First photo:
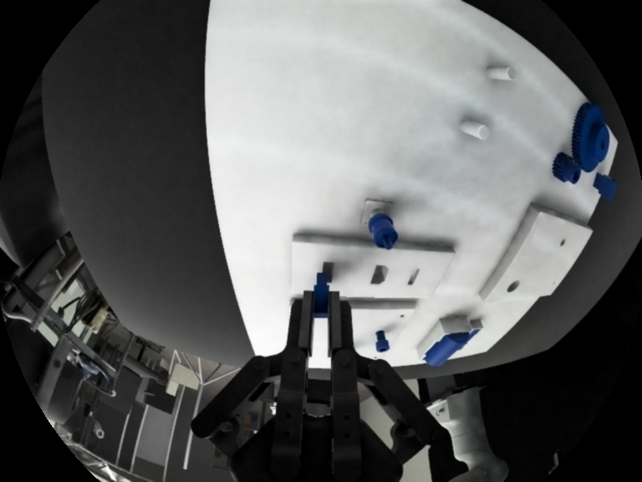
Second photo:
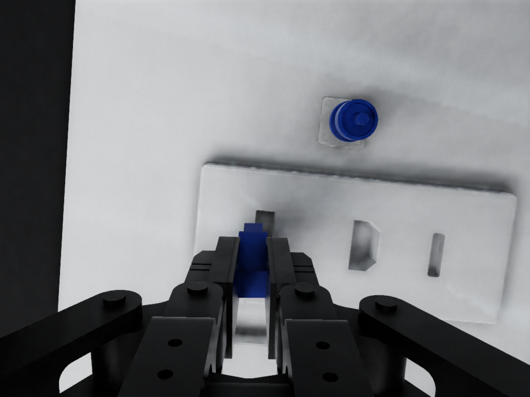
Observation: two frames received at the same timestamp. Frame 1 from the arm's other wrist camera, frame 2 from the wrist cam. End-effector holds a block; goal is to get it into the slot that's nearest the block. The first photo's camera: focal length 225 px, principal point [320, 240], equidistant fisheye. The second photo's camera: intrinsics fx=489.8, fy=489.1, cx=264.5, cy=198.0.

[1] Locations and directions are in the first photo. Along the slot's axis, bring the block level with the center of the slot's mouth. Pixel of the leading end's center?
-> [322, 275]
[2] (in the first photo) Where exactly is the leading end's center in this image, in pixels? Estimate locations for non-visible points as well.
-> [322, 279]
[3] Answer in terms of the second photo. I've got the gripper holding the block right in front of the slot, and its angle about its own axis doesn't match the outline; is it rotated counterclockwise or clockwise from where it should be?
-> It's rotated 5° counterclockwise from where it should be.
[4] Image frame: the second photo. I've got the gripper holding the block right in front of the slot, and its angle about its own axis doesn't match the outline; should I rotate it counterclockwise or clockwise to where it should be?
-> Rotate it 5° clockwise.
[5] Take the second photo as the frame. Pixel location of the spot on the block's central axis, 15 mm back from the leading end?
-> [252, 266]
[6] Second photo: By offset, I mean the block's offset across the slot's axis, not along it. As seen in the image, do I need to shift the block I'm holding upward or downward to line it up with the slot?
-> upward
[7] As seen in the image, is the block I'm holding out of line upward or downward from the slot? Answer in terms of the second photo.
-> downward
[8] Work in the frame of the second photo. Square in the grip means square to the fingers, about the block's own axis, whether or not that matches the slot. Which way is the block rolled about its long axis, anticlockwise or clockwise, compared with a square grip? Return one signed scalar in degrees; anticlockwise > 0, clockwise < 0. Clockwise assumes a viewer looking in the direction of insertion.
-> +1
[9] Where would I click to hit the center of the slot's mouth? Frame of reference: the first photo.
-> [327, 272]
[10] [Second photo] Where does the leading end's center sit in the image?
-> [253, 246]
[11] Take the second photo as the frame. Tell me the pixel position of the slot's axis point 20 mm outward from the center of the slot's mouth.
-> [265, 249]
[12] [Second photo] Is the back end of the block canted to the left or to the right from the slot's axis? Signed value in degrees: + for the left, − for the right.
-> +1
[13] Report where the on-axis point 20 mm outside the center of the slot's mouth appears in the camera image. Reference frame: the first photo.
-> [328, 295]
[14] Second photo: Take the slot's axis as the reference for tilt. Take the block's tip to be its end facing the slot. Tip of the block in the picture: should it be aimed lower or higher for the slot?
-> lower
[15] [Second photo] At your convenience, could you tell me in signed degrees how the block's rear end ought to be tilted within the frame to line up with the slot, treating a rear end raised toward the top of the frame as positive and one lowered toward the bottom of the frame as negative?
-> +15°
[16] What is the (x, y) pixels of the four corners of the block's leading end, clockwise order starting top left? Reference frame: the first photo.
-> [316, 272], [327, 272], [326, 285], [317, 285]
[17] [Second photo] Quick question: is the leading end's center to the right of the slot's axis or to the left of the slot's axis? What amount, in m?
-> 0.004 m left
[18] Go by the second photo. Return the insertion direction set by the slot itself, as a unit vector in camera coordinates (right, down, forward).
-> [-0.03, -0.11, 0.99]
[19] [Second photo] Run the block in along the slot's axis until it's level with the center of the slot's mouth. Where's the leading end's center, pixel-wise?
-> [253, 243]
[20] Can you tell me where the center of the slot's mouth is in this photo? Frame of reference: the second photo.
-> [263, 237]
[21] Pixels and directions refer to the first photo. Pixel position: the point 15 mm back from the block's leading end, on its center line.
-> [321, 299]
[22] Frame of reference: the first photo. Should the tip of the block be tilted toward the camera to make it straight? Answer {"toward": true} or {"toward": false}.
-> {"toward": false}
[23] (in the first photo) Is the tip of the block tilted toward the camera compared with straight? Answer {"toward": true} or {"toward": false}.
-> {"toward": true}
